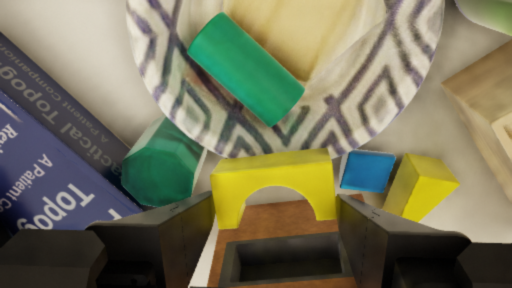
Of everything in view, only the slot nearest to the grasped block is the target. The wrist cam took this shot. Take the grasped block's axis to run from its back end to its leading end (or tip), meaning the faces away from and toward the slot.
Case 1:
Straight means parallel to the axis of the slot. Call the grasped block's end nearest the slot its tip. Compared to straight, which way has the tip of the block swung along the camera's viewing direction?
Toward the camera
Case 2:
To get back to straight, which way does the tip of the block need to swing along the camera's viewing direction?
Away from the camera
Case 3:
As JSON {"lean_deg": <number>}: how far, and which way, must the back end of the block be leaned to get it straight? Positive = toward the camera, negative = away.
{"lean_deg": 12}
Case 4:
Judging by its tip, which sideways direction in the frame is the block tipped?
Left
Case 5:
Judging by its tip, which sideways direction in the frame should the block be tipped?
Right
